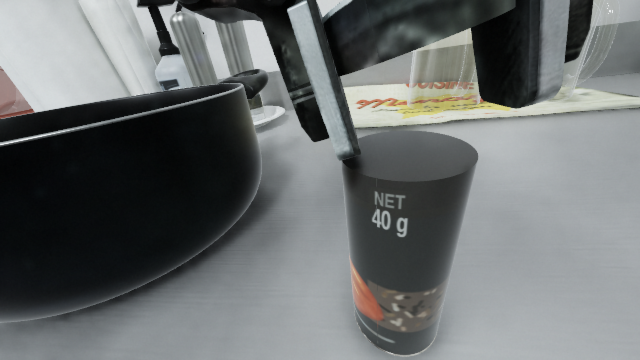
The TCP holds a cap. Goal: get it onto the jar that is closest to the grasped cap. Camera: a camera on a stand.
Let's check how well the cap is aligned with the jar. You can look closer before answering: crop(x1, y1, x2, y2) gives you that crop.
crop(240, 0, 540, 300)
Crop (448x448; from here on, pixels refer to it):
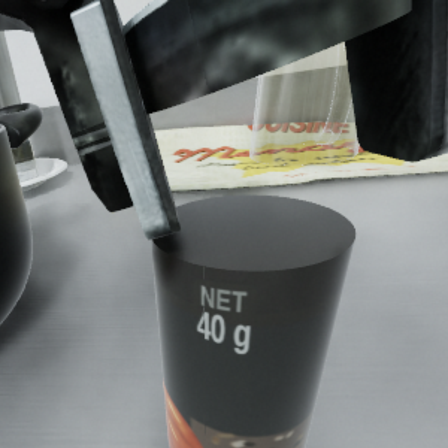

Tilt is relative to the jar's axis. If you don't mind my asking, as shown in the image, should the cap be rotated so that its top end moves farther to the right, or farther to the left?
Its top end should move 13.5° farther to the right.

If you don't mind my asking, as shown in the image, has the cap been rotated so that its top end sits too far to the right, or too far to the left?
Its top end sits 13.5° too far to the left.

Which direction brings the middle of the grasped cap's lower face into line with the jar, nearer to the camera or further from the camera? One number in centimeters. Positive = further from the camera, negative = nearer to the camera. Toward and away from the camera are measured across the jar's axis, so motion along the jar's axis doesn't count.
0.05
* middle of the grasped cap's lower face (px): [254, 69]
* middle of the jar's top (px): [243, 224]
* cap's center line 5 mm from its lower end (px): [249, 36]
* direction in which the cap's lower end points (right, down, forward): [0.35, 0.84, 0.41]
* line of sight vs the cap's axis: 87.6 degrees
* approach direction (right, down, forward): [0.13, 0.87, 0.48]
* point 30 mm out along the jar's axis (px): [252, 61]
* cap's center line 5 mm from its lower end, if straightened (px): [257, 34]
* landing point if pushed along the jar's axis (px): [245, 224]
